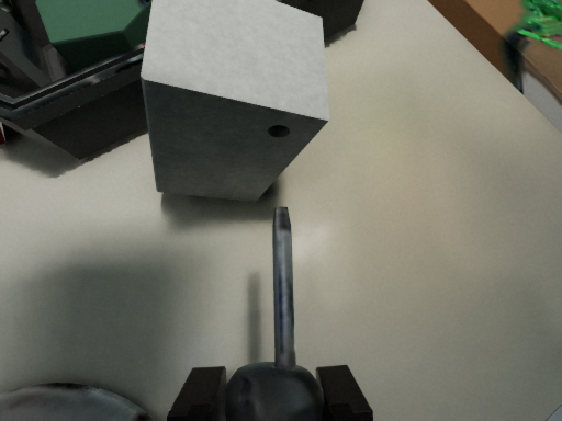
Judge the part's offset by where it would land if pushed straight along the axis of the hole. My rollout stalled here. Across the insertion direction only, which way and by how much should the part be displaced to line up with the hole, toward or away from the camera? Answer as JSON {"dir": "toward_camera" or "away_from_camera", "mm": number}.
{"dir": "toward_camera", "mm": 2.5}
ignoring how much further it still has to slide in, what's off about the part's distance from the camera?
it's too far
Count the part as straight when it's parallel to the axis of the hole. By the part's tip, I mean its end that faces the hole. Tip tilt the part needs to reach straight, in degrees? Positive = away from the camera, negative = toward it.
+3.1°
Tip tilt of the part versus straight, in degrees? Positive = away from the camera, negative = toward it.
-3.1°
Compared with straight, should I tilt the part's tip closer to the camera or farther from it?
Farther from the camera.
